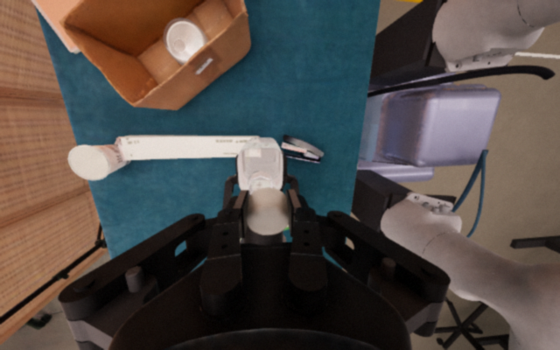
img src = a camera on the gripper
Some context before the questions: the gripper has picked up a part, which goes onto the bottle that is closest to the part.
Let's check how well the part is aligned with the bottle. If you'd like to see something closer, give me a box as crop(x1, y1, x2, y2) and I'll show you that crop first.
crop(210, 140, 310, 240)
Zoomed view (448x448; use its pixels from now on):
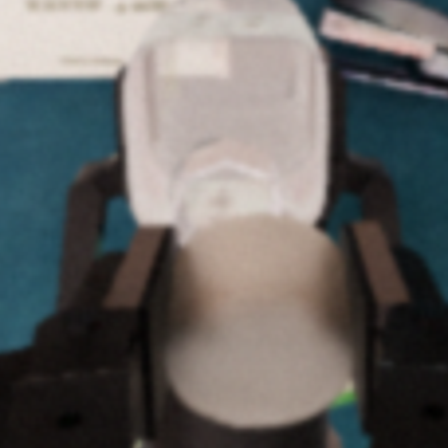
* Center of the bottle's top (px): [228, 217]
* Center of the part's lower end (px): [260, 281]
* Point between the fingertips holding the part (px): [259, 285]
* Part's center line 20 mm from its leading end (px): [259, 367]
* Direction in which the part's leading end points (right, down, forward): [-0.05, -0.58, 0.82]
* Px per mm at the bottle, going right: 4.6
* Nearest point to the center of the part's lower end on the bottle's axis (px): [224, 282]
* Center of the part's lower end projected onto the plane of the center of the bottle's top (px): [258, 216]
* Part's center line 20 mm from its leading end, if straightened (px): [262, 336]
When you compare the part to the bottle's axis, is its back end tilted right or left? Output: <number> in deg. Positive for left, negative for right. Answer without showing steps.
1
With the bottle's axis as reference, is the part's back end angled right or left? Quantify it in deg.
Left, 1 degree
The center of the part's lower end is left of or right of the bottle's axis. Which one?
Right
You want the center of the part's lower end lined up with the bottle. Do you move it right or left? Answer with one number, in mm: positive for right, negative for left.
-6.5
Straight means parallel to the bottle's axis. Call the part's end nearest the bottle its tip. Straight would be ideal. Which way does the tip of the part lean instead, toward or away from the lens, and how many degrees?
Toward the lens, 18°
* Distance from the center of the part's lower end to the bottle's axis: 6.5 mm
